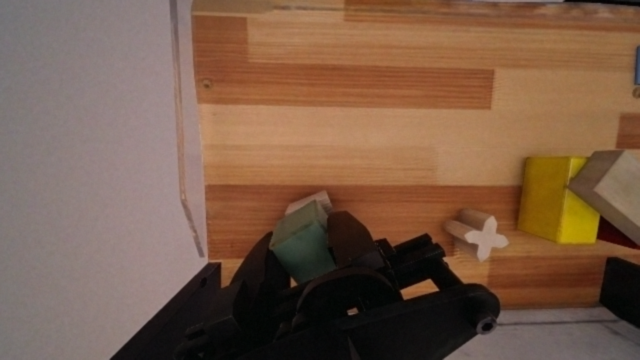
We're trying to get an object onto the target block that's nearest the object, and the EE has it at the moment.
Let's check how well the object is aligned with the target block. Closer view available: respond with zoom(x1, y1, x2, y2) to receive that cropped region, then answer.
zoom(250, 170, 360, 280)
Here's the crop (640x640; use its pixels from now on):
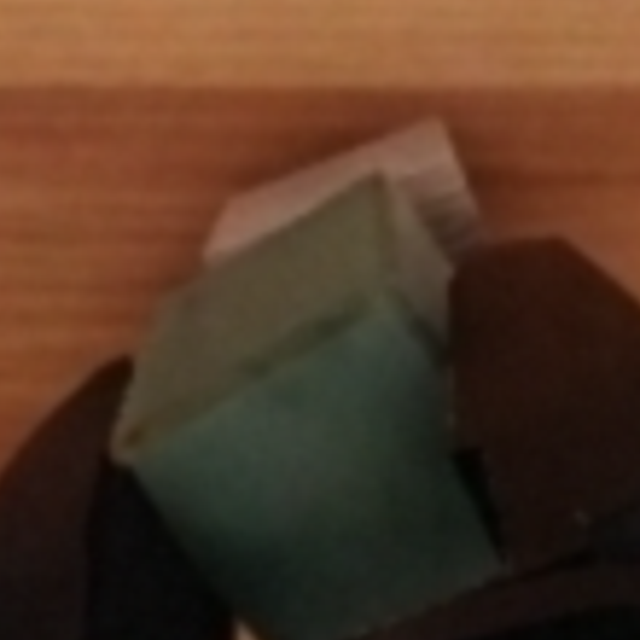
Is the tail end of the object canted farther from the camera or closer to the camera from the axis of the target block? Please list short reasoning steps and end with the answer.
If it were straight, the object would be seen about 19° from end-on
It's seen about 28° from end-on
Its tail end leans 28 - 19 = 9° farther from the camera, so its leading end points closer to the camera
=> farther
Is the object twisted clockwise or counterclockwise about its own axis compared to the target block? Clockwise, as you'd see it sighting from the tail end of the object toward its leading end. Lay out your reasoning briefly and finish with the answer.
Across its leading end, its midline runs from (231, 404) to (457, 272)
Matched to the target block, that would run from (220, 385) to (468, 292)
So it's rolled about 11° counterclockwise
=> counterclockwise
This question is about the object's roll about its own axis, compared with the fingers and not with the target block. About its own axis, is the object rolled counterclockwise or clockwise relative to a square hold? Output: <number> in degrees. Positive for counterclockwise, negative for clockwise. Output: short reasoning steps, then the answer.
Across its leading end, its midline runs from (231, 404) to (457, 272)
Square in the fingers, that would run from (222, 389) to (466, 287)
So it's rolled about 8° counterclockwise
=> 8
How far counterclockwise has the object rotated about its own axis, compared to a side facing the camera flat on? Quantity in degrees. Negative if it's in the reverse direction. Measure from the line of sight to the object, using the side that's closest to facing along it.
33
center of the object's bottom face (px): (343, 339)
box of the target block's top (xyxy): [196, 151, 550, 492]
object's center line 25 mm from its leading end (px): (341, 474)
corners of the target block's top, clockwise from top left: (196, 253), (454, 151), (550, 392), (298, 492)
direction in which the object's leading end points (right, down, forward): [-0.05, -0.24, 0.97]
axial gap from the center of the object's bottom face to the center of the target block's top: 3.1 mm
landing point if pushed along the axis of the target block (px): (343, 330)
